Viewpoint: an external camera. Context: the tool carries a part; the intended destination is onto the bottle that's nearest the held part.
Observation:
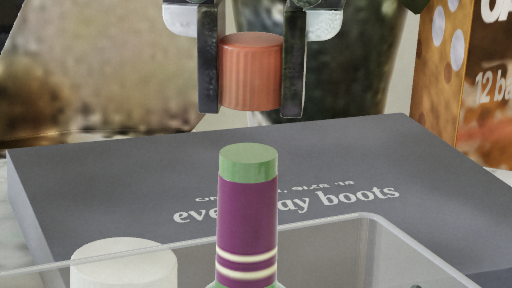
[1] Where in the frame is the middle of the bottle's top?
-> (248, 152)

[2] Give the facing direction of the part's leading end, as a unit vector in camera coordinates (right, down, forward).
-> [-0.02, 0.94, 0.34]

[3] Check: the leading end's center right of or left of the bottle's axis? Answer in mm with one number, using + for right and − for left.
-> +1

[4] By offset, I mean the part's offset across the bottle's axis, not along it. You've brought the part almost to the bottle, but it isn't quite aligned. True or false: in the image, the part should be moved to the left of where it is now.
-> True

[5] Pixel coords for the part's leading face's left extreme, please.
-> (217, 100)

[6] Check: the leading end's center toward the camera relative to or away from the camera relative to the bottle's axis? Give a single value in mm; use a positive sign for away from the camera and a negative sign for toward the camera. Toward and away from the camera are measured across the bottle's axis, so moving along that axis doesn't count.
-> -4

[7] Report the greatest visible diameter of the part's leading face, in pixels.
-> 70 px

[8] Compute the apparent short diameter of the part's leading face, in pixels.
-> 21 px

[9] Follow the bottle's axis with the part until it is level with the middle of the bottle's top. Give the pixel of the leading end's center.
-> (250, 156)

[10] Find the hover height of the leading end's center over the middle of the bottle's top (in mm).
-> 20 mm

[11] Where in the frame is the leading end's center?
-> (251, 101)

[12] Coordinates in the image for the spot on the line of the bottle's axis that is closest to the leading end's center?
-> (249, 97)

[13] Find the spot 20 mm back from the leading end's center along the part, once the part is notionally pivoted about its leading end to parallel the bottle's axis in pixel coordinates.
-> (253, 44)

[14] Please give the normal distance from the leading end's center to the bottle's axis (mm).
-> 4 mm
